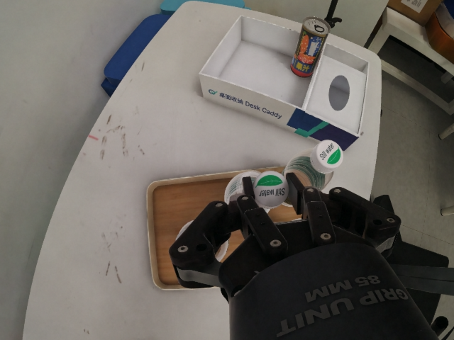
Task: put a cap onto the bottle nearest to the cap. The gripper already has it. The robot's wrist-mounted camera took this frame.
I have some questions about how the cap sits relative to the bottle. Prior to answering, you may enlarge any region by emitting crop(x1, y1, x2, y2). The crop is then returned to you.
crop(200, 150, 310, 260)
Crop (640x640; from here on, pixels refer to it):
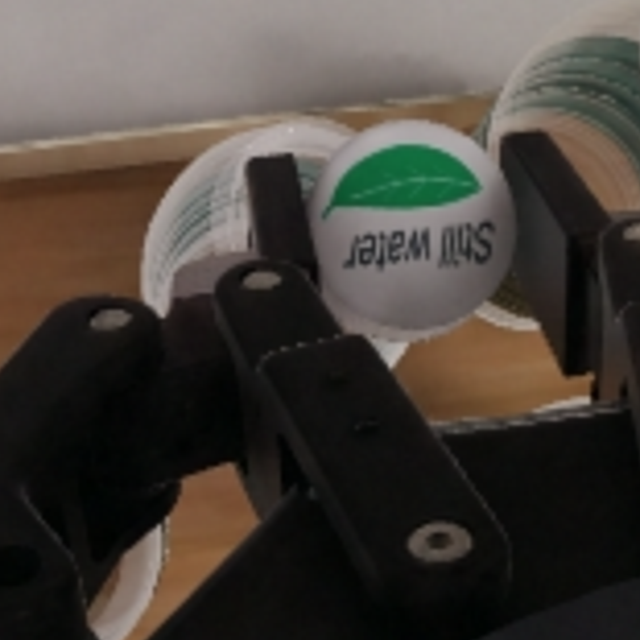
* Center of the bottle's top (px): (311, 193)
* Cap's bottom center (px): (401, 239)
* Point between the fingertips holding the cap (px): (400, 205)
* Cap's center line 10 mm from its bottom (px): (408, 229)
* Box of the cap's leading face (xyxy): [297, 138, 503, 343]
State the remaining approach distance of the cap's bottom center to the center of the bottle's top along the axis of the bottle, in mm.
Can't tell exactly when looking along the axis: probably 0 to 23 mm. A look from the side would settle it.
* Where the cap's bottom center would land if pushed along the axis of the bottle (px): (398, 243)
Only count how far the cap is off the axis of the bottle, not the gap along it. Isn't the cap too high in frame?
No
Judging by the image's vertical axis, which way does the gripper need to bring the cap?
Up
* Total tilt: 3.0°
